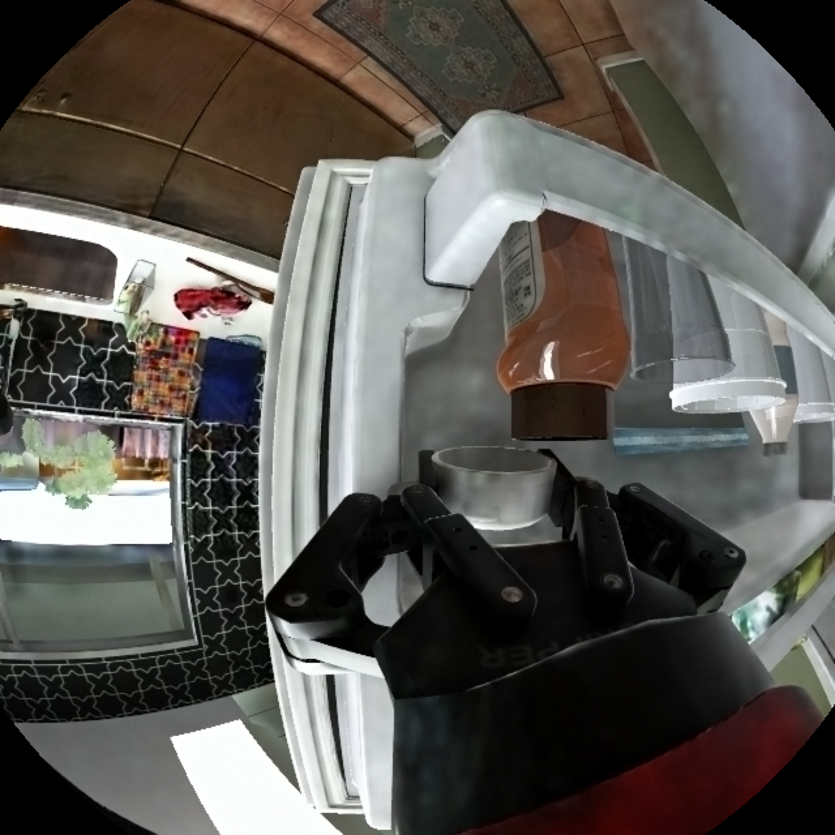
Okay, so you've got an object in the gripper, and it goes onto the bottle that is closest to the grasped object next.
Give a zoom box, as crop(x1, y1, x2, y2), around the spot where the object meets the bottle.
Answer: crop(260, 290, 660, 690)
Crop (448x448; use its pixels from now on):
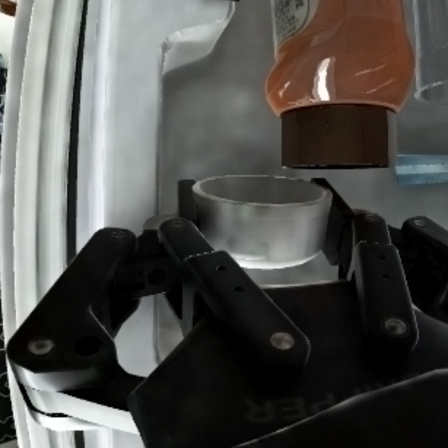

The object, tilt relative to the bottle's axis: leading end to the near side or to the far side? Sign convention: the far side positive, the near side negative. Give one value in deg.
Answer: -11

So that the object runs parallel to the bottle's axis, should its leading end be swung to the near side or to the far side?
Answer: far side

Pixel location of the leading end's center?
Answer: (262, 187)

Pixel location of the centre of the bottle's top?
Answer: (338, 167)

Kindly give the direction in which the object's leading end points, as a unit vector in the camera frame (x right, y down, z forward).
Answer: [0.02, -0.99, -0.10]

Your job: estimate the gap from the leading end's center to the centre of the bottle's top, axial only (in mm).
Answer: 7.9

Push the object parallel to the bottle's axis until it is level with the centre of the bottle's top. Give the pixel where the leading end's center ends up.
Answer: (262, 167)

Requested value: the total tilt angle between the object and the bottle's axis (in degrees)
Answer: 11

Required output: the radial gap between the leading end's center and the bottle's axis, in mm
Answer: 31.5
